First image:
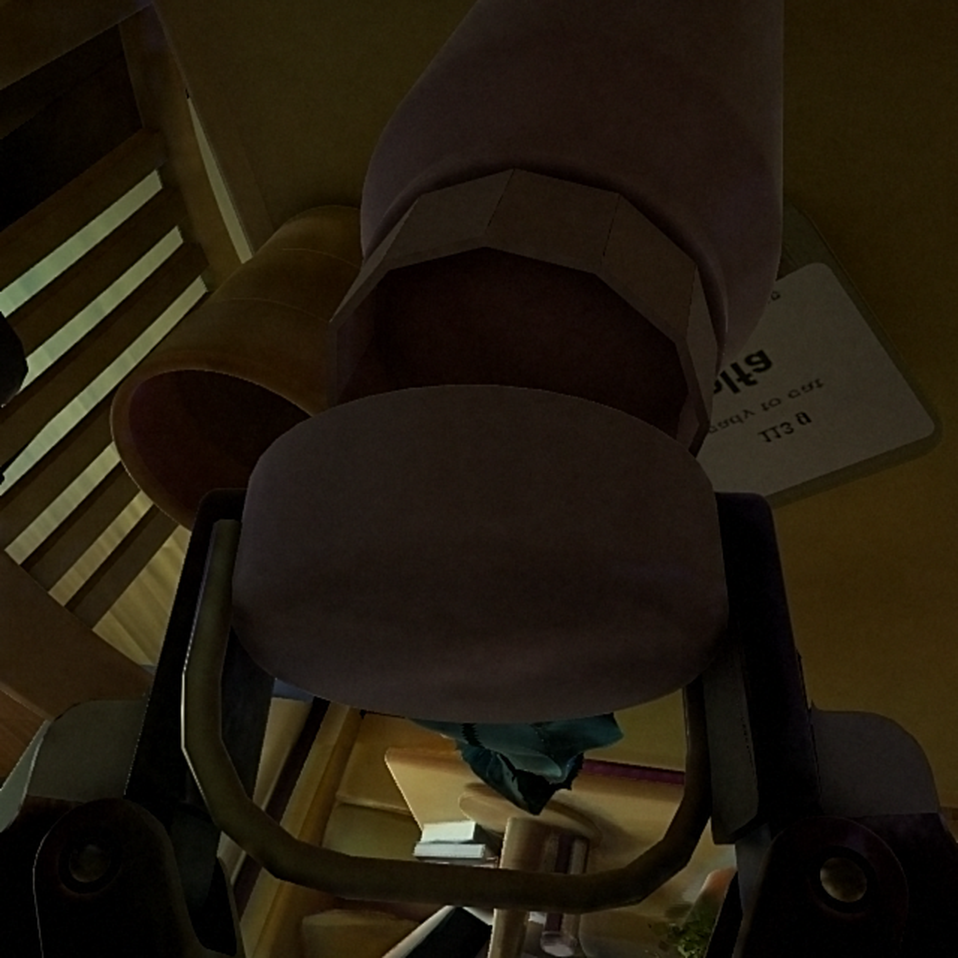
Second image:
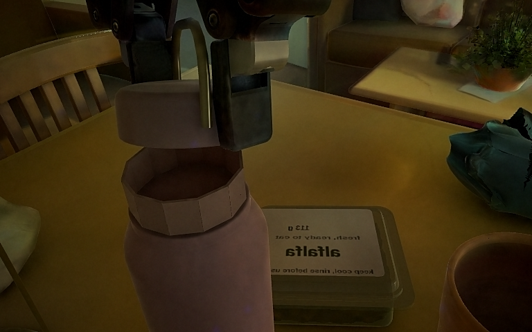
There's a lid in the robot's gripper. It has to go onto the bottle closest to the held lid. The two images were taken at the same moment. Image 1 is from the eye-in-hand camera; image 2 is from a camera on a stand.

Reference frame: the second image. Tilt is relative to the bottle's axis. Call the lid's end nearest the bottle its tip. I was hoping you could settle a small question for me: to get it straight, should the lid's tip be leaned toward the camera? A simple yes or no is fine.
No
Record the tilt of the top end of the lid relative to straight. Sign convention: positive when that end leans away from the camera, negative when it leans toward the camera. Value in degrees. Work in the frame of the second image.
17.2°
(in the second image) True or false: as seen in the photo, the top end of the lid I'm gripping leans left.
False
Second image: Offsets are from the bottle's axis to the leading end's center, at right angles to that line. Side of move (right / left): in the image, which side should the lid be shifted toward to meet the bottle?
Left
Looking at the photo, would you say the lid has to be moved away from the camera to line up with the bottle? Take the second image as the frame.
No
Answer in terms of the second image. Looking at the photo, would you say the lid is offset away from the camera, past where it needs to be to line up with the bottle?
Yes
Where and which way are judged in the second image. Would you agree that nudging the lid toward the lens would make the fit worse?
No
